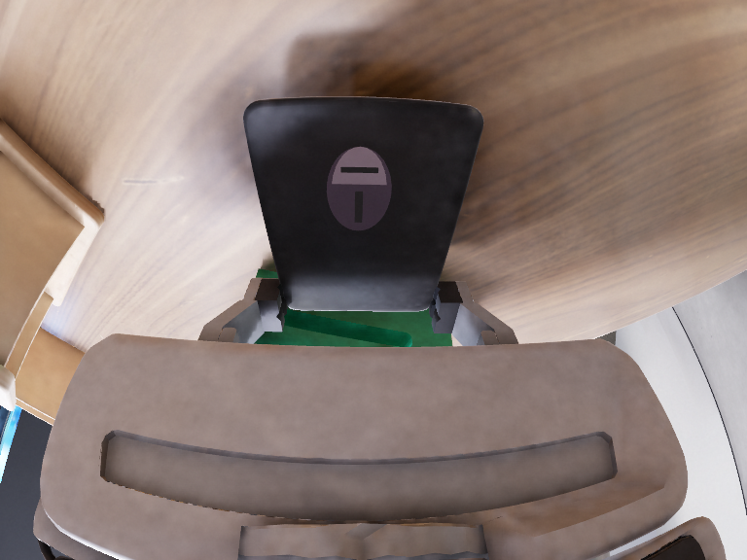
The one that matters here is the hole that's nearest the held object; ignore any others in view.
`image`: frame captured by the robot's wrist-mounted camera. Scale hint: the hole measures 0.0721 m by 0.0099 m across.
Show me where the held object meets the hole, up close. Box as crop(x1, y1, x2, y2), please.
crop(110, 40, 560, 490)
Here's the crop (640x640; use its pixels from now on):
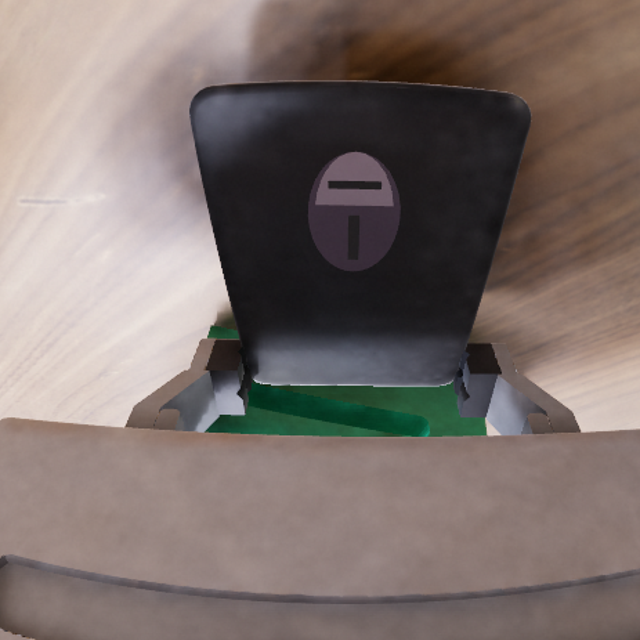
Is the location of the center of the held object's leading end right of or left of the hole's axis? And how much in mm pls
Right, 1 mm
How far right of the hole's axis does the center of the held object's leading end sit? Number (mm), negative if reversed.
1
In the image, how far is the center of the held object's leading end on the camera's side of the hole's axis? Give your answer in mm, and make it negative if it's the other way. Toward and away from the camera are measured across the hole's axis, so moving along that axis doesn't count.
1
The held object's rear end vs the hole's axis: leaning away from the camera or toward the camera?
Toward
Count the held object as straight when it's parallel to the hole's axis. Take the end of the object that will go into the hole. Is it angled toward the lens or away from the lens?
Away from the lens
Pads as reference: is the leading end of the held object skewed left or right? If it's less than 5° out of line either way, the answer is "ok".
ok
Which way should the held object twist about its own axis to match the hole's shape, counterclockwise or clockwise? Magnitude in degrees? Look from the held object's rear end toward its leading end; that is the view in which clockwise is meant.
Clockwise, 2.9°
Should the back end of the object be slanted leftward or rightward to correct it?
It should be slanted rightward.
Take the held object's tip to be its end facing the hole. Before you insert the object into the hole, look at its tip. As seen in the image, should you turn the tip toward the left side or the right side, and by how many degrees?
The left side, 12.9 degrees
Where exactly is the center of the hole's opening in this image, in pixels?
(337, 412)
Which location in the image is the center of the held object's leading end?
(353, 382)
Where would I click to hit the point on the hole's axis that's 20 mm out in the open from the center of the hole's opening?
(351, 381)
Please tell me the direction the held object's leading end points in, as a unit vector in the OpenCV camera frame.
[-0.05, 0.61, 0.79]
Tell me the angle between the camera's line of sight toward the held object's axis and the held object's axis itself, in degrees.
32.7°
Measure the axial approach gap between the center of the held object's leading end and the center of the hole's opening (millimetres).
22 mm
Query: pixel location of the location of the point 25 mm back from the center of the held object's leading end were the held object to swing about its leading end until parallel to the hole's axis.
(376, 333)
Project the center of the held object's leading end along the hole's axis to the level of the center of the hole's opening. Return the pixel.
(337, 415)
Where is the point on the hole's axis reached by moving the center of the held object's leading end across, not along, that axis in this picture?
(353, 378)
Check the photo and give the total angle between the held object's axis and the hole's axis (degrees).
15.1°
